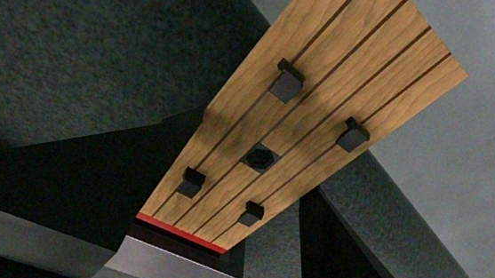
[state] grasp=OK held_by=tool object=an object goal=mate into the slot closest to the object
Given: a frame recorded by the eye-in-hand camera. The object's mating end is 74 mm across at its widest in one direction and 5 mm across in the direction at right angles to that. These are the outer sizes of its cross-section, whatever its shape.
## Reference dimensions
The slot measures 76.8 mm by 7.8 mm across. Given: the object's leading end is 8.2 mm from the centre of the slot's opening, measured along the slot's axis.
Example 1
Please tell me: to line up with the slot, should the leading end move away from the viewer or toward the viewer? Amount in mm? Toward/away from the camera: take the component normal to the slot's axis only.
Away, 2.4 mm
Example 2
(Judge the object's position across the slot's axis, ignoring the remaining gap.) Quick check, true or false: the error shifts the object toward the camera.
True
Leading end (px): (178, 231)
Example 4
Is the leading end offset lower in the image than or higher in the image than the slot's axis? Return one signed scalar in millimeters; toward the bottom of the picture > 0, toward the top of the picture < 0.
0.0
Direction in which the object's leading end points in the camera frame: [-0.63, 0.64, 0.43]
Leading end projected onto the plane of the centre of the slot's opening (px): (173, 236)
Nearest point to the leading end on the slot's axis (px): (181, 229)
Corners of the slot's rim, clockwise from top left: (126, 207), (220, 248), (219, 258), (120, 217)
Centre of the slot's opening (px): (175, 234)
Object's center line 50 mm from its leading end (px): (219, 193)
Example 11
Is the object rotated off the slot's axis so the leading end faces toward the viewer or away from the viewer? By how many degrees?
Toward, 1°
